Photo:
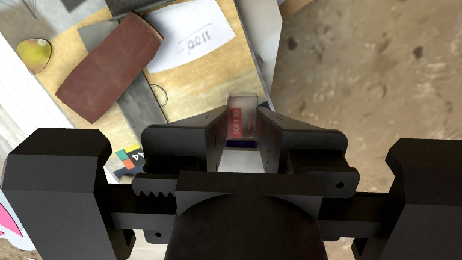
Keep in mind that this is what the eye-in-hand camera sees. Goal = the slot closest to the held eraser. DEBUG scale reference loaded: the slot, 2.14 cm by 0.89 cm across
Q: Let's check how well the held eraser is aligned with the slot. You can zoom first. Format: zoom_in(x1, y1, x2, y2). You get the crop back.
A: zoom_in(170, 70, 270, 170)
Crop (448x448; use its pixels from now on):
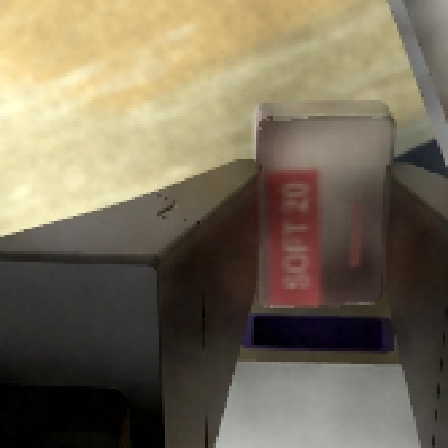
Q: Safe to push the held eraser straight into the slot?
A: Not yet. Swing the held eraser's rear end 5.1° toward the camera, pivoting on its leading end. Twist it 6.9° clockwise, as seen from its rear end. Then guide it straight in.
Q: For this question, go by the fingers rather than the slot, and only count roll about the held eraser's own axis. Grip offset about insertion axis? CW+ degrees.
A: -7.5°
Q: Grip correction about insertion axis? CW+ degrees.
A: +7.5°
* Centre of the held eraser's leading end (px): [317, 297]
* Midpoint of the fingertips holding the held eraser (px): [332, 183]
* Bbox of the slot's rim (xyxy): [250, 315, 384, 350]
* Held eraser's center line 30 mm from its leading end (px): [323, 118]
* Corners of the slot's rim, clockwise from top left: [252, 315], [381, 319], [384, 350], [250, 346]
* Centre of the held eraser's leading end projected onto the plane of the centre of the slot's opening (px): [315, 332]
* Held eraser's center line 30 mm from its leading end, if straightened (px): [324, 125]
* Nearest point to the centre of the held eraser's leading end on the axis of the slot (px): [318, 296]
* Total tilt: 5.1°
